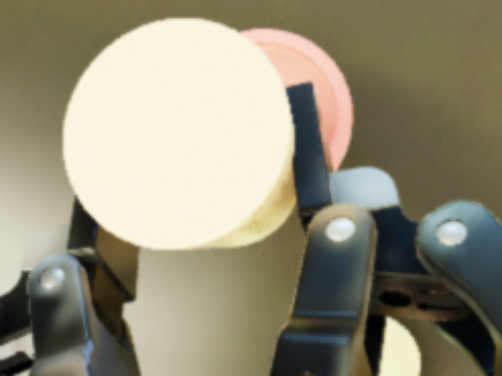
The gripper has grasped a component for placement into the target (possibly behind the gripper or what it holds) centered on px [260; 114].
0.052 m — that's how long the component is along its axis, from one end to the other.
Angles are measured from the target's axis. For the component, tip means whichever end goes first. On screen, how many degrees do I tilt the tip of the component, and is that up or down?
2°, up

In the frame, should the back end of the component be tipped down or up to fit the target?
down

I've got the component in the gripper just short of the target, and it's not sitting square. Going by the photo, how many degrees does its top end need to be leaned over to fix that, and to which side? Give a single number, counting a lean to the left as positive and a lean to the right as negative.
-5°

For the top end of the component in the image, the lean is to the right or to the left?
left

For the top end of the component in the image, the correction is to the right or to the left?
right

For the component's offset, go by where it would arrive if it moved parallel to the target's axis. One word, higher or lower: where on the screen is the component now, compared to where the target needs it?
lower

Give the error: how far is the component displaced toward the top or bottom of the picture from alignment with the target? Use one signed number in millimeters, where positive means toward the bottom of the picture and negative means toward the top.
+21 mm

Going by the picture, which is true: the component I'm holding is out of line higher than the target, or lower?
lower

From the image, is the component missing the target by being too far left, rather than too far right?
Yes
